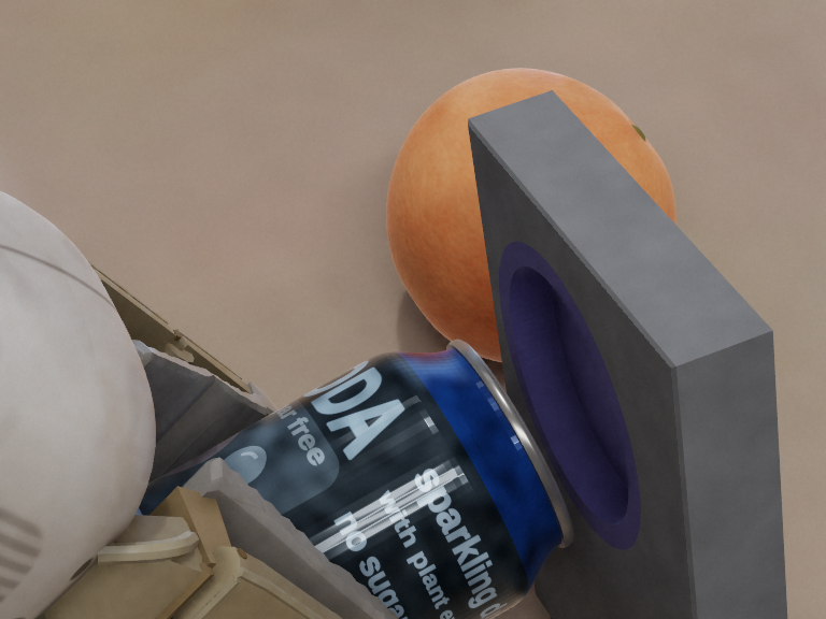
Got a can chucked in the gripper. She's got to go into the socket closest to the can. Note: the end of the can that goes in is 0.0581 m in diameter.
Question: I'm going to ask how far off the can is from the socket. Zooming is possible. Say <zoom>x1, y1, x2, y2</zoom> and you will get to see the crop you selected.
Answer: <zoom>280, 129, 770, 619</zoom>
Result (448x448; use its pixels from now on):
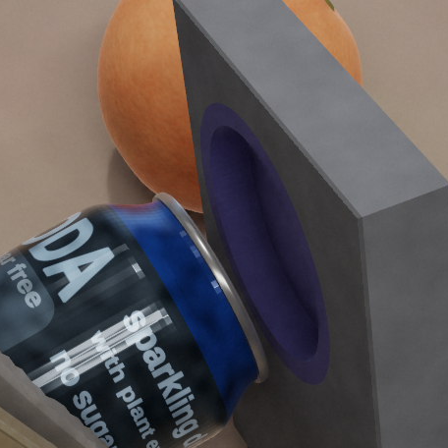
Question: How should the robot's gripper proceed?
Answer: Tilt the can's back end 8.7° toward the top of the picture and 5.8° nearer to the camera, pivoting on its leading end. Shift the can 5.3 mm toward the top of the picture and 35.2 mm nearer to the camera. Then guide it straight in.
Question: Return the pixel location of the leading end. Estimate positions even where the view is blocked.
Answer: (215, 284)
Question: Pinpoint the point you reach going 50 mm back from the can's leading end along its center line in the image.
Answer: (43, 381)
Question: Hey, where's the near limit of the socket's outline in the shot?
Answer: (295, 230)
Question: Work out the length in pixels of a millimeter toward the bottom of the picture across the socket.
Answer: 4.2
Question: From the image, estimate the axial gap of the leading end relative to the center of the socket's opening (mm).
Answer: 5.5 mm
